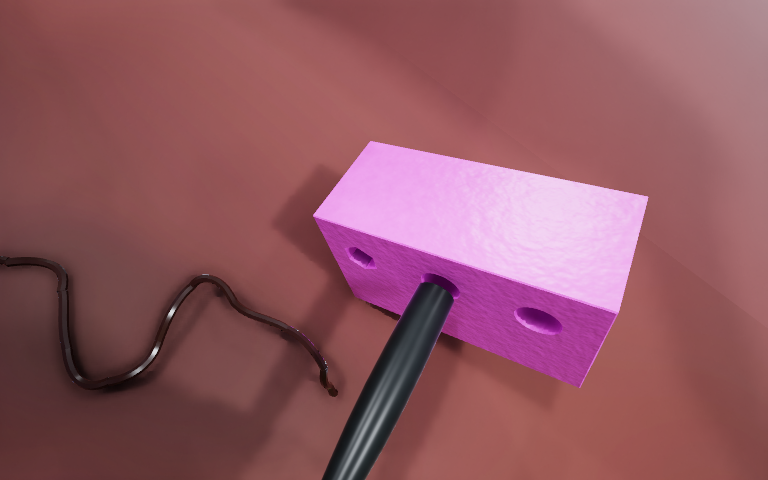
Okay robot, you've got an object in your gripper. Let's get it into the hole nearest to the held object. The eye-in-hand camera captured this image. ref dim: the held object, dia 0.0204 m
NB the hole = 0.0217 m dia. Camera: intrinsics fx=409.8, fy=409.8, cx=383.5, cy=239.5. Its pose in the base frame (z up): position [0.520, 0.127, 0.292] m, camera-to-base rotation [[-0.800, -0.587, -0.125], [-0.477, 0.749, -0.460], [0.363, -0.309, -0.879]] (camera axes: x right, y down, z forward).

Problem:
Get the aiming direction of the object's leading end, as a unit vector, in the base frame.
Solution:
[0.02, -1.00, 0.01]
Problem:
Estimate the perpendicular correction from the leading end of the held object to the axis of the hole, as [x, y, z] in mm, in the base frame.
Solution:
[-0.8, 0.0, -1.7]
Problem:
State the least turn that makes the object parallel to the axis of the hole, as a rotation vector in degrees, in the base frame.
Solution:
[1, 0, -1]
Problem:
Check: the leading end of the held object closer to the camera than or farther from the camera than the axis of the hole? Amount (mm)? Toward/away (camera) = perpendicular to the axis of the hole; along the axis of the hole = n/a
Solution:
closer, 1.9 mm
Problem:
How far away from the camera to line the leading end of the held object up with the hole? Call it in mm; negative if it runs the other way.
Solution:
1.9
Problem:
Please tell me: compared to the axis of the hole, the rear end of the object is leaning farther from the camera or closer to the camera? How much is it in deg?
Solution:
farther, 1°
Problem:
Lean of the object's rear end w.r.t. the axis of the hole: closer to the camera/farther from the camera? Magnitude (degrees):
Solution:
farther, 1°
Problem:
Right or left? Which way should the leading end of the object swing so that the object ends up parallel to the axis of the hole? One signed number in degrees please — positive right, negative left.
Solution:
1
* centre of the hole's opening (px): [440, 286]
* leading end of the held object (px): [436, 292]
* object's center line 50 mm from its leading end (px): [390, 385]
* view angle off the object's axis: 66°
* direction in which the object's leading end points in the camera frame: [0.47, -0.76, 0.45]
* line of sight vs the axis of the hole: 64°
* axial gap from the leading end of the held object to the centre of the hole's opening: 4.9 mm
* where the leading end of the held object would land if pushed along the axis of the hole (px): [440, 285]
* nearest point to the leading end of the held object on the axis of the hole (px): [436, 294]
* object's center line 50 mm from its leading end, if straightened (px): [389, 384]
